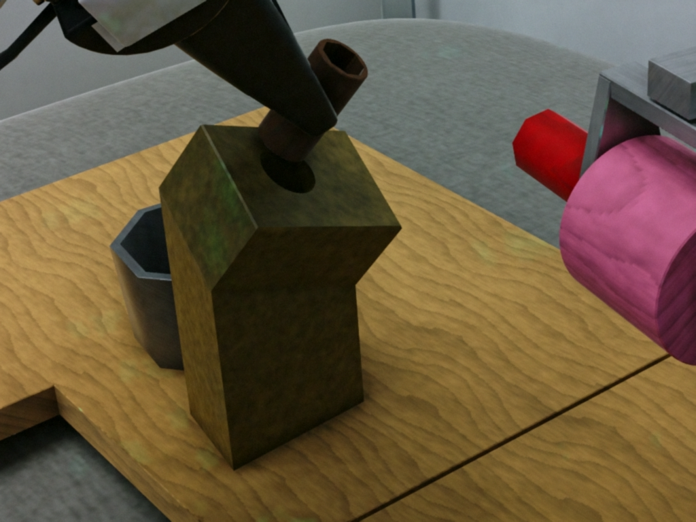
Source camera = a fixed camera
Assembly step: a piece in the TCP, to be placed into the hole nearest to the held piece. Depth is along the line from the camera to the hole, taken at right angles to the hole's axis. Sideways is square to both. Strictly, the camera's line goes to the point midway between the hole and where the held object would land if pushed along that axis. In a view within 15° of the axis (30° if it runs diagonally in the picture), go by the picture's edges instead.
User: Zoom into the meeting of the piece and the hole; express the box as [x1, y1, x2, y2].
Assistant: [190, 20, 400, 230]
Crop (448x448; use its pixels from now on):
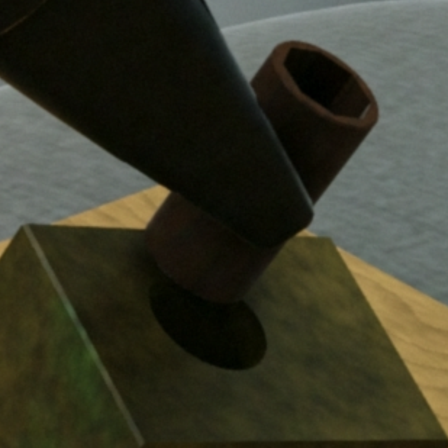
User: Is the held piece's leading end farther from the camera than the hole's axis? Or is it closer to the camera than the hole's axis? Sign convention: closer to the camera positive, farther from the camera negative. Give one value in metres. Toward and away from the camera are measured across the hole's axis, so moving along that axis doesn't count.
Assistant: -0.006
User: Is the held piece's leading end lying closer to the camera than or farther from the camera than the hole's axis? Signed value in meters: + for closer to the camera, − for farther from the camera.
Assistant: -0.006
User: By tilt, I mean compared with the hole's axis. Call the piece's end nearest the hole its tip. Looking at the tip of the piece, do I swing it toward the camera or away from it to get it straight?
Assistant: Away
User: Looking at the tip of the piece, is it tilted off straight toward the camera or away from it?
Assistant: Toward
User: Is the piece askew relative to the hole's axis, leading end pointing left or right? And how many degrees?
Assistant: 1 degree left
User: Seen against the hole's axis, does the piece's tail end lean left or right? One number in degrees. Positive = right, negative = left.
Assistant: 1
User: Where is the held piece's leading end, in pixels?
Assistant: (196, 260)
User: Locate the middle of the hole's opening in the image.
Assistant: (208, 319)
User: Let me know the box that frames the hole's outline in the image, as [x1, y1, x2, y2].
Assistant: [149, 269, 266, 370]
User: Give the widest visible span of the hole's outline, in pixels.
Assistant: 135
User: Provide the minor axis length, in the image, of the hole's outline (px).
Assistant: 76
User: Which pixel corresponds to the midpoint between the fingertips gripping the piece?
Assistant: (282, 153)
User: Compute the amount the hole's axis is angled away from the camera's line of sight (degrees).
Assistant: 56
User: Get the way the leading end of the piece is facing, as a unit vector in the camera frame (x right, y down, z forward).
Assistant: [-0.54, 0.66, 0.53]
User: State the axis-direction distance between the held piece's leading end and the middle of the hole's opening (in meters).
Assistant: 0.002
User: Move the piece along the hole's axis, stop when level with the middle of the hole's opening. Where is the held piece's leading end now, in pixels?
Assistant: (187, 272)
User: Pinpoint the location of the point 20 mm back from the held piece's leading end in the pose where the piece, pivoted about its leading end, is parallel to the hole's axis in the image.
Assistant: (277, 146)
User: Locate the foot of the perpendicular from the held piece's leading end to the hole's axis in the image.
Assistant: (217, 306)
